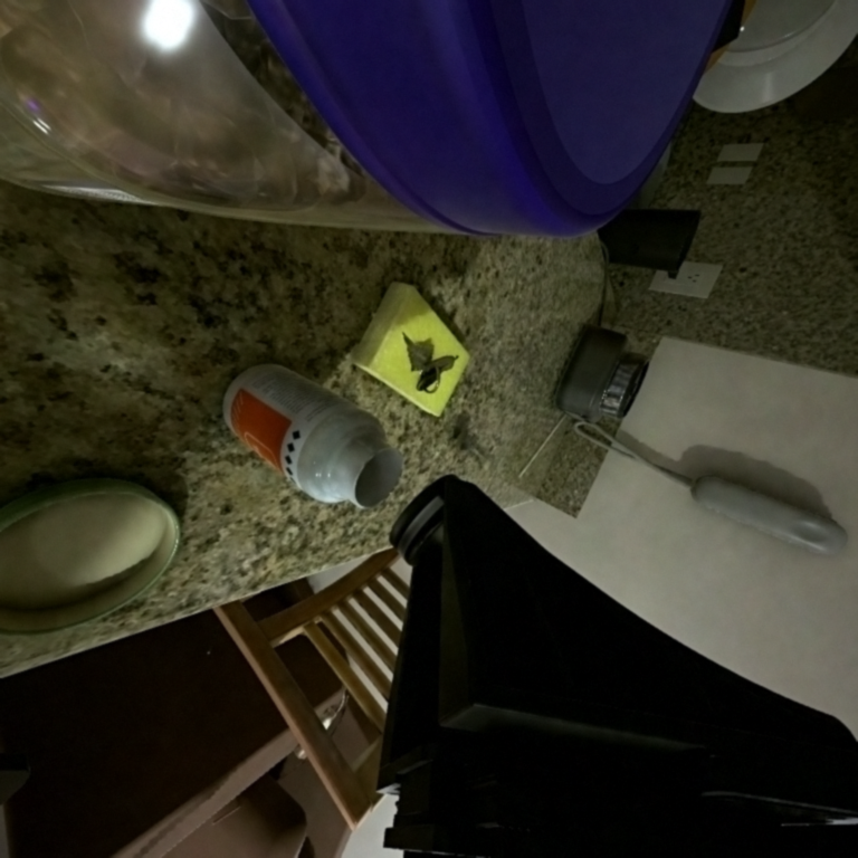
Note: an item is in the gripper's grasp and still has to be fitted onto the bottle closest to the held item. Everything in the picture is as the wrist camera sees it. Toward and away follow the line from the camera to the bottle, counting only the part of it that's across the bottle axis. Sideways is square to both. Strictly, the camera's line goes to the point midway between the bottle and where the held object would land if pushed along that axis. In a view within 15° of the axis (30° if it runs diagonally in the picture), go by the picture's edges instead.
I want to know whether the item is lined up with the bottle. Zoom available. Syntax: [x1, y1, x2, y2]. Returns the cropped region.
[290, 390, 490, 590]
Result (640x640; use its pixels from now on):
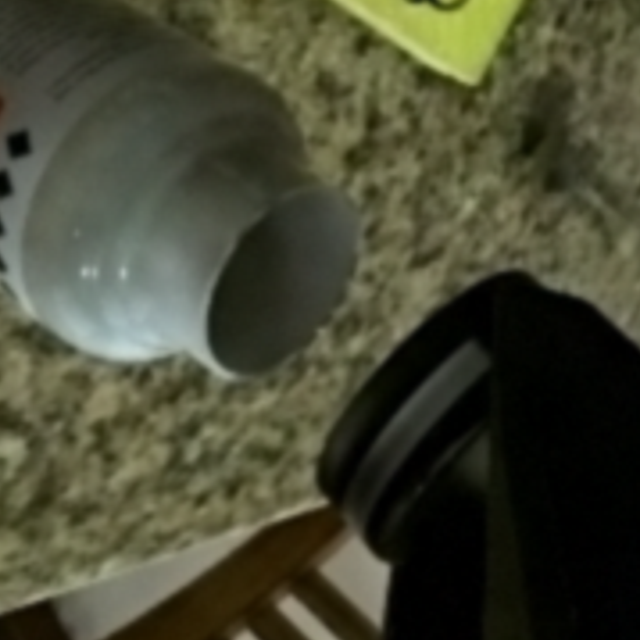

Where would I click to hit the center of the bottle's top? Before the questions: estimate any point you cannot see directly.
(286, 283)

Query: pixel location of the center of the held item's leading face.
(427, 380)

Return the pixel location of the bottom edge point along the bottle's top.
(221, 379)

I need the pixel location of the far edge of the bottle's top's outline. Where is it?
(334, 315)

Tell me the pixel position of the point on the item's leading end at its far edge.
(462, 397)

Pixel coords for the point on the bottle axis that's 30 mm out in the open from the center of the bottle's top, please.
(445, 387)

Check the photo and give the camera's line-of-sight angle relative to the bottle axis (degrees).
55

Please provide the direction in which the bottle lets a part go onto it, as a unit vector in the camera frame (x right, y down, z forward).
[-0.76, -0.38, 0.53]

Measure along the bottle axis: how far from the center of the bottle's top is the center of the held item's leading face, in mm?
24.6 mm

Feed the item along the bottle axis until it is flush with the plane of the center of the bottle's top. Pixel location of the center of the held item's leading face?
(301, 297)

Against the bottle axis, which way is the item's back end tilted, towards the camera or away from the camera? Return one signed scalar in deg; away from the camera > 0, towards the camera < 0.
10

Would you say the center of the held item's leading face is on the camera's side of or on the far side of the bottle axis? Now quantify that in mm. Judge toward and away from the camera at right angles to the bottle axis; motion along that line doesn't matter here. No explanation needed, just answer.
5.5 mm to the far side

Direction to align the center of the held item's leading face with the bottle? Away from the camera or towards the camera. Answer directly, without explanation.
towards

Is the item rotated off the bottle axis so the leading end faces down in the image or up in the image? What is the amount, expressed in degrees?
11 degrees up

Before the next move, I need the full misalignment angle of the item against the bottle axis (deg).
15
